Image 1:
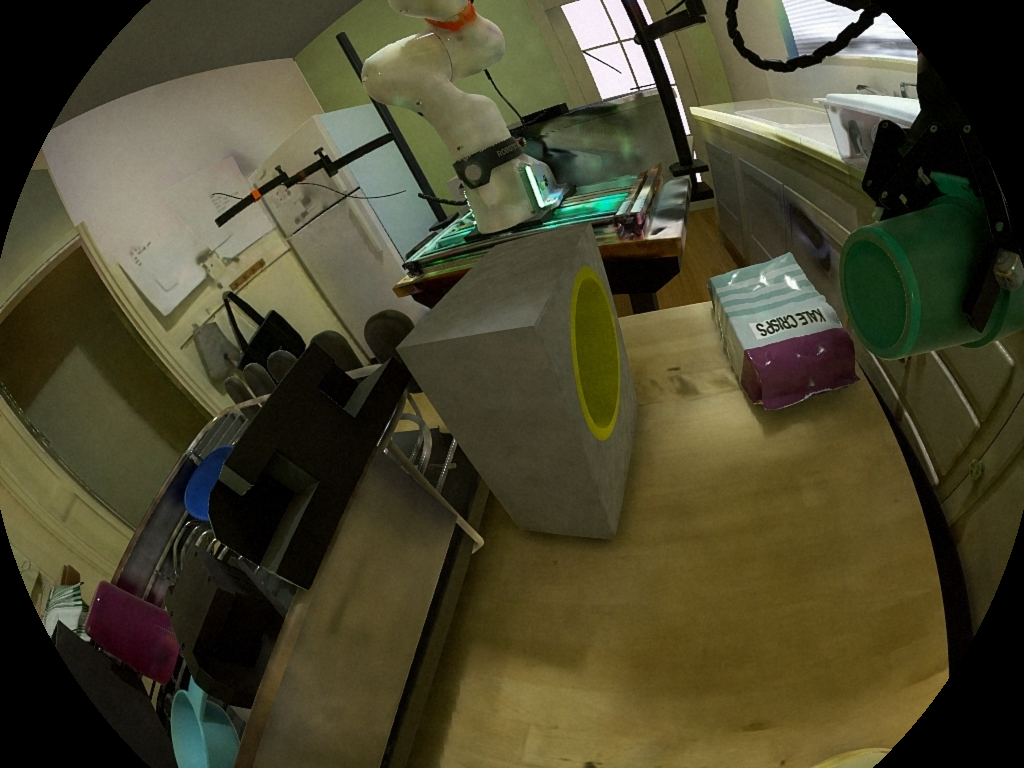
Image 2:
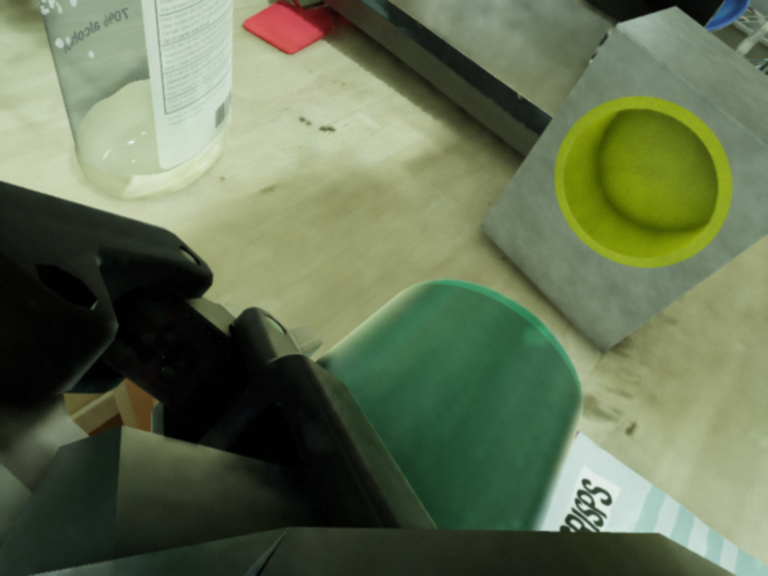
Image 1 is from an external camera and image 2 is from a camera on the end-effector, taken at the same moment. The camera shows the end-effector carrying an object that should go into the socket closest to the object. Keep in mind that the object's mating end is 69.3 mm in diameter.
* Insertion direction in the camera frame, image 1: [-0.87, 0.06, 0.49]
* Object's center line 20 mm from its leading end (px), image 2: (444, 411)
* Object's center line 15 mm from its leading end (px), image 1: (891, 289)
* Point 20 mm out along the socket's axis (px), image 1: (642, 349)
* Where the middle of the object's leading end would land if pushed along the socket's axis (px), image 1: (603, 317)
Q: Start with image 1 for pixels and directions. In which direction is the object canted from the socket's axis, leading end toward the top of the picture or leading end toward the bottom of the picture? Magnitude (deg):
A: 9° down
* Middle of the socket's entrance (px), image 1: (600, 352)
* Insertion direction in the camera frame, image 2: [0.72, -0.42, 0.55]
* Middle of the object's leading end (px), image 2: (477, 366)
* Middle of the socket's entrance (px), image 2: (632, 187)
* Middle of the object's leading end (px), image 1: (871, 295)
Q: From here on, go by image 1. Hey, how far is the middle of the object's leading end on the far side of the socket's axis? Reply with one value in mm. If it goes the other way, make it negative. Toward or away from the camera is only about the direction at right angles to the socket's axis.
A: 13.7
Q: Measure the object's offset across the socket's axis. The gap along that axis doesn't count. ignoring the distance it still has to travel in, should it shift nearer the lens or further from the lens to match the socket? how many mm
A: nearer the lens, 13.7 mm
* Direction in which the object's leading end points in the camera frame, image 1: [-0.90, 0.23, 0.36]
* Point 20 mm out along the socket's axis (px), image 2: (611, 201)
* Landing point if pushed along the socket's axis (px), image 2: (677, 207)
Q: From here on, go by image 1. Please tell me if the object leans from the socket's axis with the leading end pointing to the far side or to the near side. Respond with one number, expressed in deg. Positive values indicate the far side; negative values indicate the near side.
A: -9
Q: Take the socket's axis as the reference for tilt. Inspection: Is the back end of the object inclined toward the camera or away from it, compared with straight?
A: The back end is inclined 9° away from the camera.
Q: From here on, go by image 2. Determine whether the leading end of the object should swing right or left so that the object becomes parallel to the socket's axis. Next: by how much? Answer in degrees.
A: 12° right
